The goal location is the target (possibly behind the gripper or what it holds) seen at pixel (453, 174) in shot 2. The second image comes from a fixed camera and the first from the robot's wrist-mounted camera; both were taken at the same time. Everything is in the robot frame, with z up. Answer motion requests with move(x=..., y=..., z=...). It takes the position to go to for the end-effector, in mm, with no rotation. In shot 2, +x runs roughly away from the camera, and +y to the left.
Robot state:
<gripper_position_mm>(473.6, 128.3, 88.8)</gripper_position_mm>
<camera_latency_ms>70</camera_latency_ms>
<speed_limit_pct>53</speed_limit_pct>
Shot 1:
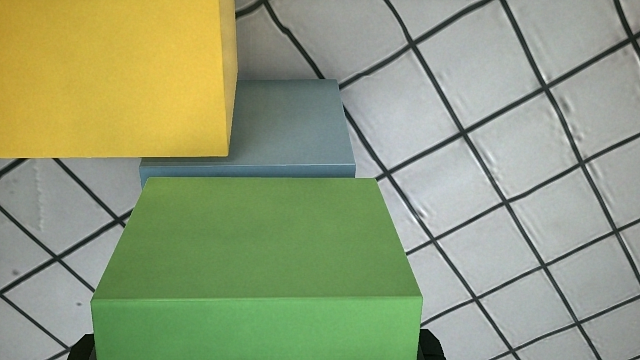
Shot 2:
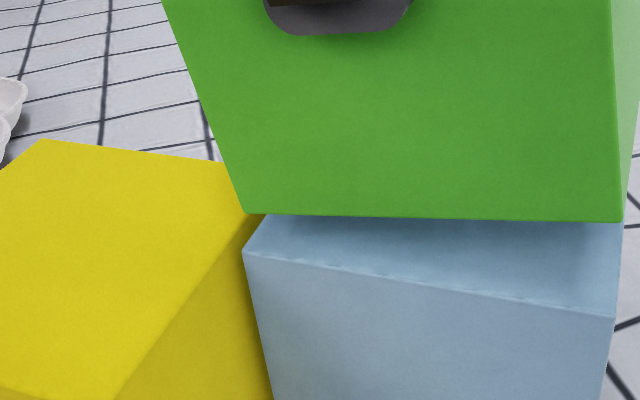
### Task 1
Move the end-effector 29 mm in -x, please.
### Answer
move(x=444.6, y=128.3, z=88.8)
